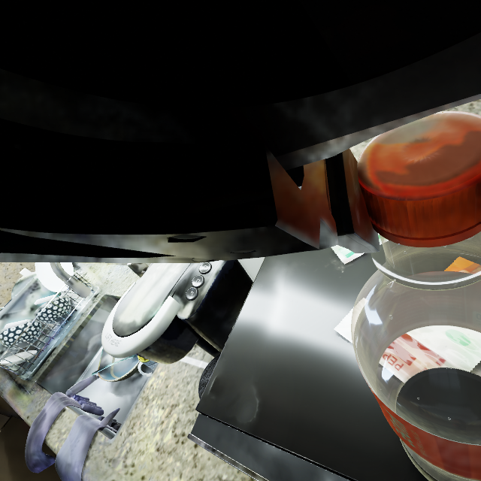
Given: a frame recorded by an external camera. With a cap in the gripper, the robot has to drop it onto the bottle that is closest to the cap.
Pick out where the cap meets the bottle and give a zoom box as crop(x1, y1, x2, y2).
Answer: crop(201, 70, 481, 350)
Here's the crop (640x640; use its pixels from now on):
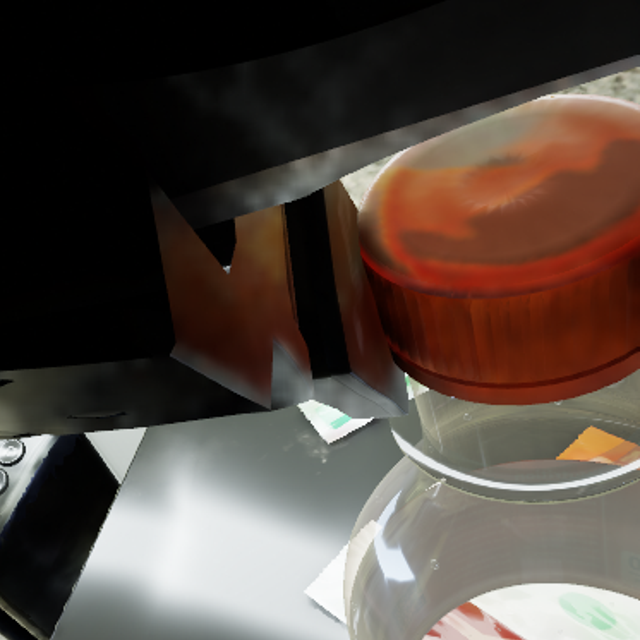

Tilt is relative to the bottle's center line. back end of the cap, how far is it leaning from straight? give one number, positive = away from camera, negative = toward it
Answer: -7°

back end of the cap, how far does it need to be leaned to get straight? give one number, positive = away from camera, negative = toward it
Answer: +7°

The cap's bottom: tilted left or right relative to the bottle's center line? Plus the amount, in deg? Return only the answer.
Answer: 1° left

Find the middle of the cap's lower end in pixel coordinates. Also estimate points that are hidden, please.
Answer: [516, 299]

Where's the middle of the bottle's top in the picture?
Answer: [525, 389]

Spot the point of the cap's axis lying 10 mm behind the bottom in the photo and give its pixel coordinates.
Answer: [509, 234]

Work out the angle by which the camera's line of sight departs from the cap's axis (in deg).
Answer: 43

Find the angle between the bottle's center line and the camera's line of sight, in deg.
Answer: 43

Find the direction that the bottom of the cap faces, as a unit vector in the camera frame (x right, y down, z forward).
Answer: [0.48, 0.59, 0.65]

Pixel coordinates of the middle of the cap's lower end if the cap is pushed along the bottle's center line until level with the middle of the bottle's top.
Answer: [530, 388]
